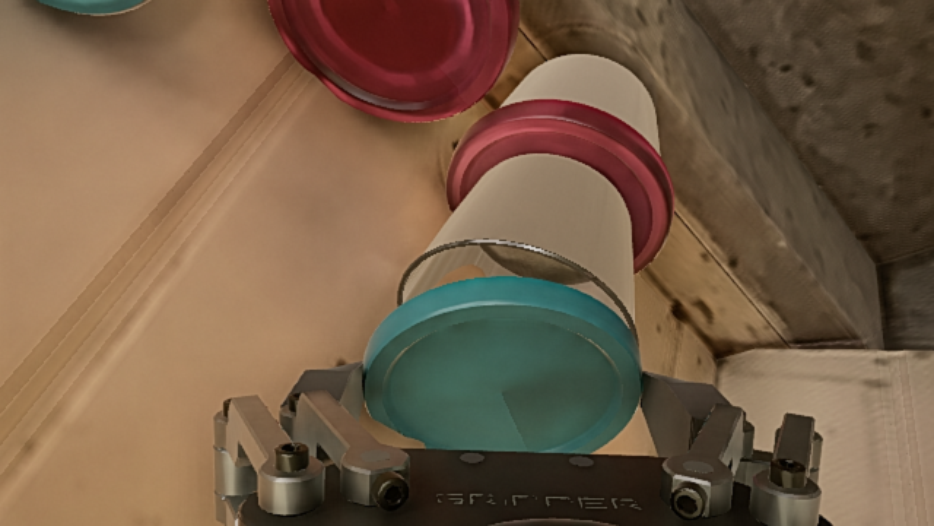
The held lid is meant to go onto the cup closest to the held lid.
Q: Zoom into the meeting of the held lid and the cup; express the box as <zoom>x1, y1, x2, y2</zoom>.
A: <zoom>200, 26, 700, 526</zoom>
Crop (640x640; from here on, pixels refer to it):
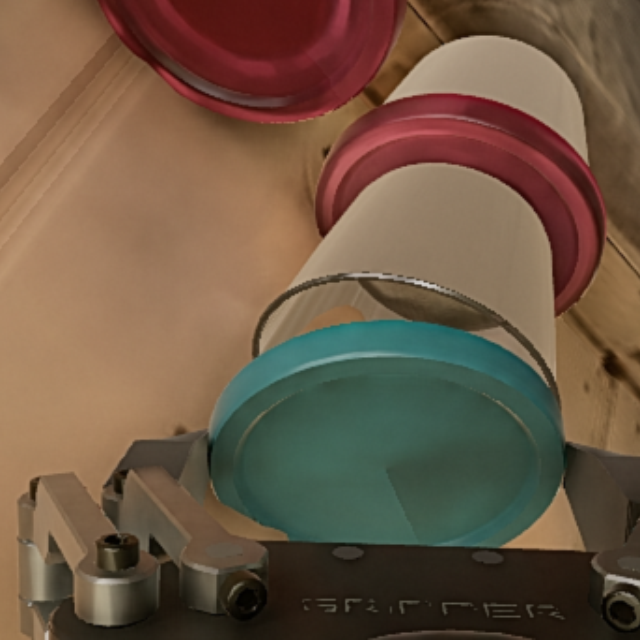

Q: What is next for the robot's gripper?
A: Swing the held lid's tail end 15.1 deg to the left and 5.9 deg away from the viewer, pivoting on its leading end. Move the held lid 0.6 mm to the left. Then push it straight on.

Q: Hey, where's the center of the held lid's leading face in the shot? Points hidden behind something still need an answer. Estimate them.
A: (385, 446)

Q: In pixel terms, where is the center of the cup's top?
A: (399, 392)

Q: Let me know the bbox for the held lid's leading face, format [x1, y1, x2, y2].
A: [208, 320, 563, 545]

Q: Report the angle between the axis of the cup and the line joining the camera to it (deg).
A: 52.4

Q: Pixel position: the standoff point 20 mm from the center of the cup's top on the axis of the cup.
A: (378, 459)

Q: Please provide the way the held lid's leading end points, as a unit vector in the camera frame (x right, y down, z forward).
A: [0.01, -0.68, 0.73]

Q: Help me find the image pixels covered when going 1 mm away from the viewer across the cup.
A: 2.5

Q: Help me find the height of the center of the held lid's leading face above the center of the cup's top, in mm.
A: 16.0

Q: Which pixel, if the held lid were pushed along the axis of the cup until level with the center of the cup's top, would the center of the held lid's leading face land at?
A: (402, 393)
